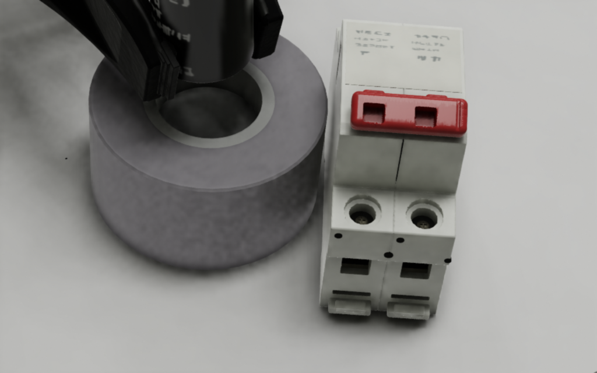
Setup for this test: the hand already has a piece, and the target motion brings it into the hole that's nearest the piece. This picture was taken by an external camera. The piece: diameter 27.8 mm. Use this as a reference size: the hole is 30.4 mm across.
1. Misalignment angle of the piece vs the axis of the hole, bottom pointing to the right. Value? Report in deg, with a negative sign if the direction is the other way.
3.6
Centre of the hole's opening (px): (209, 98)
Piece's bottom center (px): (203, 50)
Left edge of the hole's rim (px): (155, 95)
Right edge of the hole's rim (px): (262, 100)
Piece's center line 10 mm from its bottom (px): (202, 24)
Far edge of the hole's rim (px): (210, 59)
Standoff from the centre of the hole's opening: 18 mm
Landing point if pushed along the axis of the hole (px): (201, 94)
